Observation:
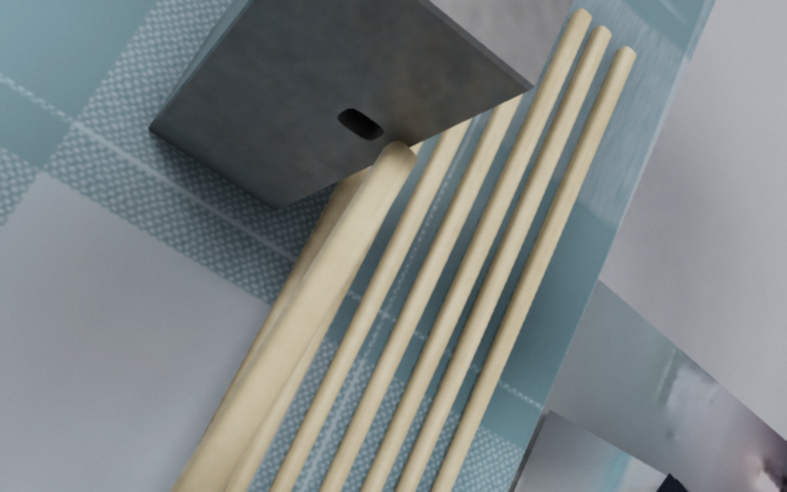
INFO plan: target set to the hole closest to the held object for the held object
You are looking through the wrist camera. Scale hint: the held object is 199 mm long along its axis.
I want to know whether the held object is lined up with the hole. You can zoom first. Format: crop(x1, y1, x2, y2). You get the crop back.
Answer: crop(240, 50, 550, 360)
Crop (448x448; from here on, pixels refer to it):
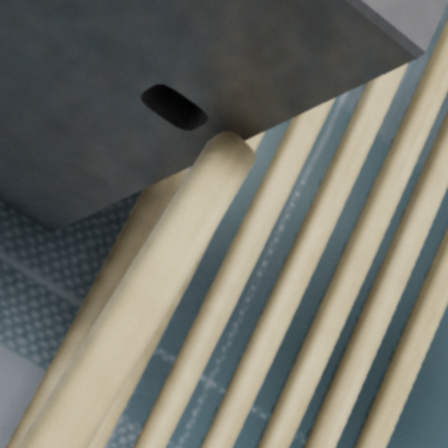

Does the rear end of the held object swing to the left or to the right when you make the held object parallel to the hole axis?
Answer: Right

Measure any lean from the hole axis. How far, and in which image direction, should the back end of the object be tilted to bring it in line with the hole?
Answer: 4° to the right

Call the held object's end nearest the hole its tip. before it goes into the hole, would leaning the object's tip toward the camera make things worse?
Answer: no

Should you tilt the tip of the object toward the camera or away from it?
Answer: toward

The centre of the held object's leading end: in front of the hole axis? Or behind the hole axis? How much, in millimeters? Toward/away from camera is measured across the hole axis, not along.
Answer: 0 mm

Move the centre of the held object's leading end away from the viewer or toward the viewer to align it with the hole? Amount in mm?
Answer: 0 mm

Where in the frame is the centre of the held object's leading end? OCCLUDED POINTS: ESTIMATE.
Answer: [233, 148]

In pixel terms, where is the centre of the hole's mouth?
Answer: [174, 108]

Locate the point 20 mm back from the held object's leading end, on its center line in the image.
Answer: [163, 264]

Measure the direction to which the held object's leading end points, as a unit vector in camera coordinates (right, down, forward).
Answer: [0.40, -0.72, 0.57]

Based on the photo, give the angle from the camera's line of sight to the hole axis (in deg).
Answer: 64

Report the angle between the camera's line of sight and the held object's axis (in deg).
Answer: 49

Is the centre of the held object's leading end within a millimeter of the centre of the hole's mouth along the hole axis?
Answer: Yes

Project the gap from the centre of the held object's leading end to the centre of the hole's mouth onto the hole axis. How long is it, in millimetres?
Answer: 1 mm

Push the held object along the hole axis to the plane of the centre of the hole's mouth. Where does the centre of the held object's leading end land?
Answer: [236, 142]

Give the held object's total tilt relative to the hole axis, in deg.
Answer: 15
